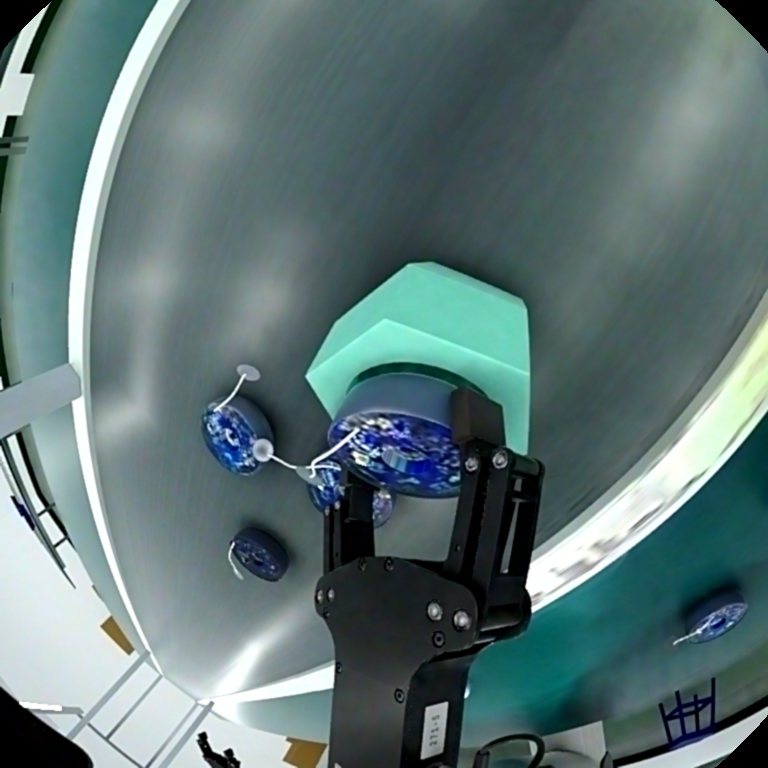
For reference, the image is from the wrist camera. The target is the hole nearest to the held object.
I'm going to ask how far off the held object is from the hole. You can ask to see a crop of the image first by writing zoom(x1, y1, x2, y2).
zoom(290, 280, 590, 580)
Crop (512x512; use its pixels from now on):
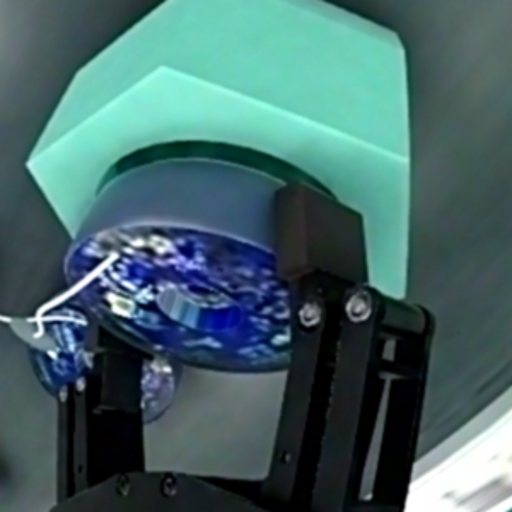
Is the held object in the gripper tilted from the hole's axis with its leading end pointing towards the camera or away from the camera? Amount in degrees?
Away, 1°
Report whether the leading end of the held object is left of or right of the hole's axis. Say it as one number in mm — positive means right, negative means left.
-0.7
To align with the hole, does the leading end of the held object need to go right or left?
Right
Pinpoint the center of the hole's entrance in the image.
(222, 236)
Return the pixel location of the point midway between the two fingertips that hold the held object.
(203, 269)
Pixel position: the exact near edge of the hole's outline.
(245, 146)
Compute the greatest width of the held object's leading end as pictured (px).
246 px
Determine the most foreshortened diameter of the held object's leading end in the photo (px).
144 px
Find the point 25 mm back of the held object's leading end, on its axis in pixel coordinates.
(194, 330)
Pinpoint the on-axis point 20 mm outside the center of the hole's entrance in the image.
(204, 305)
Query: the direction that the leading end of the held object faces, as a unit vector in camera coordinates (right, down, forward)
[0.27, -0.73, 0.63]
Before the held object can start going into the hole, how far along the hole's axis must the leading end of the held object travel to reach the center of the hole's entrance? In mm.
2.0 mm
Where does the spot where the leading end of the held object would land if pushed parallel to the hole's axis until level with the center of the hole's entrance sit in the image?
(219, 235)
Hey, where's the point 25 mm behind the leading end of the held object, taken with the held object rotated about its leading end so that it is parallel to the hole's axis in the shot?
(194, 331)
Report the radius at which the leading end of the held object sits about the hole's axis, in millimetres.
0.7 mm
